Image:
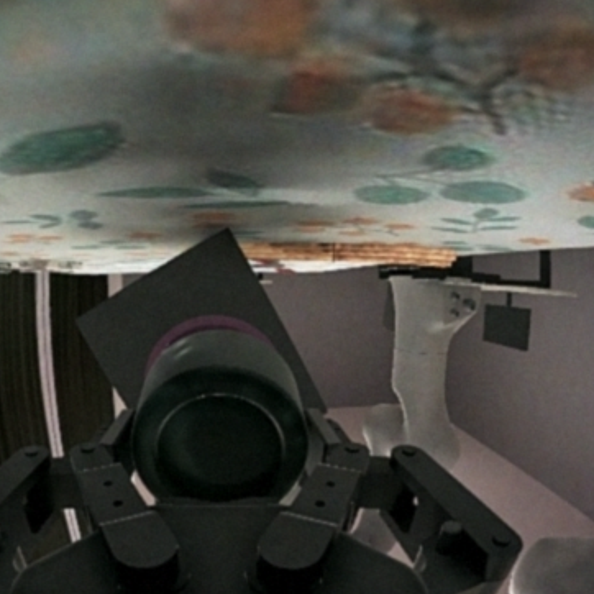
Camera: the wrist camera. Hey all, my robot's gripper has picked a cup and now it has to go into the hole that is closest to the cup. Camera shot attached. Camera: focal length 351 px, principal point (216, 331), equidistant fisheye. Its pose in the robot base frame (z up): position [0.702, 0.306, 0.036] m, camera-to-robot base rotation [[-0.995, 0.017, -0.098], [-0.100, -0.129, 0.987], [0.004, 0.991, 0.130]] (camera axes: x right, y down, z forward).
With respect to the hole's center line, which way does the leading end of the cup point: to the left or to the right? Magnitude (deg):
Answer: 0 degrees
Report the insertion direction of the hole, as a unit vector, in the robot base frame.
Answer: [-0.12, 0.99, 0.00]
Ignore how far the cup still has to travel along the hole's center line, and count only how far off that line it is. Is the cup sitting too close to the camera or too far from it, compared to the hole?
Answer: Too close
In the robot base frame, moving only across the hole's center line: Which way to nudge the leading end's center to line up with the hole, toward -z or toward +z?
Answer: +z
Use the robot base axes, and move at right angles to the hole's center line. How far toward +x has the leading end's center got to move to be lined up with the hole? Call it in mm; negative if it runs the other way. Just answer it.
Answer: +4.2
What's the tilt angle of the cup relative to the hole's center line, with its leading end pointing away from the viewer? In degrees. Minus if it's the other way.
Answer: 0
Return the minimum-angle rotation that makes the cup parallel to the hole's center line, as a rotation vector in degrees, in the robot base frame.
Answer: [0, 0, 0]
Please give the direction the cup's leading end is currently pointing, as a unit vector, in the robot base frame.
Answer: [-0.11, 0.99, -0.01]
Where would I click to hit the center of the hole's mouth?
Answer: (214, 386)
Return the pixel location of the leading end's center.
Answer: (220, 408)
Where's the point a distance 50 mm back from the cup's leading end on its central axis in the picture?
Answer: (219, 457)
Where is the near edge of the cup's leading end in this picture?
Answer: (225, 329)
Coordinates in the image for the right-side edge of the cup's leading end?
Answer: (298, 411)
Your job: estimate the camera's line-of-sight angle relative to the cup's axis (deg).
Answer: 21 degrees
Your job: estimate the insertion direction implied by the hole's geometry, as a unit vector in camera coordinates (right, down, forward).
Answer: [0.02, -0.13, 0.99]
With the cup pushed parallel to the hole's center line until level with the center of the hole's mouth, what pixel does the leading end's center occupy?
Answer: (220, 379)
